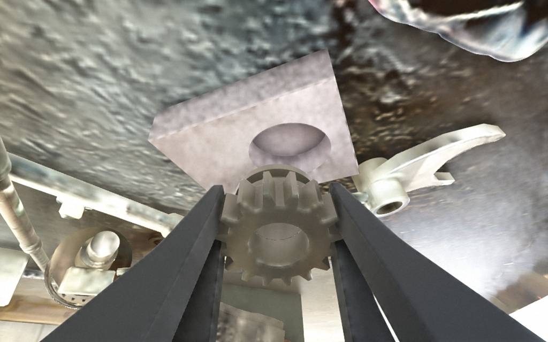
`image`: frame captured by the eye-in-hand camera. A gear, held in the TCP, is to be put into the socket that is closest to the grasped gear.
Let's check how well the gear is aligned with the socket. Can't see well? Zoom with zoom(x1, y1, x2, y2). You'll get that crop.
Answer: zoom(130, 30, 380, 280)
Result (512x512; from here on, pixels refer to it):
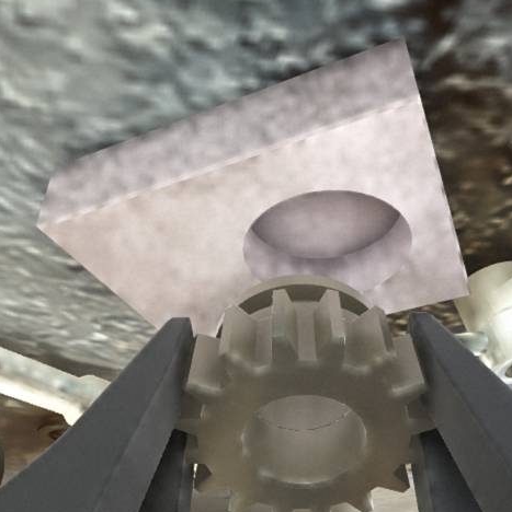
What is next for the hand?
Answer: Swing the gear's rear end 21.9° further from the camera, pivoting on its leading end. Move the gear 6 mm to the right and 6 mm nearer to the camera. Then slide it straight in.
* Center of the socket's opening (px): (327, 250)
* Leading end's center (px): (300, 347)
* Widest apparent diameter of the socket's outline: 170 px
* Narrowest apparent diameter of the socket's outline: 108 px
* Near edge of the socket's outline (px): (325, 190)
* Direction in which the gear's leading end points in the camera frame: [-0.02, -0.54, 0.84]
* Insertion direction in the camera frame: [-0.03, -0.81, 0.58]
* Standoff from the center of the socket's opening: 16 mm
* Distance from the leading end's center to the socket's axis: 9 mm
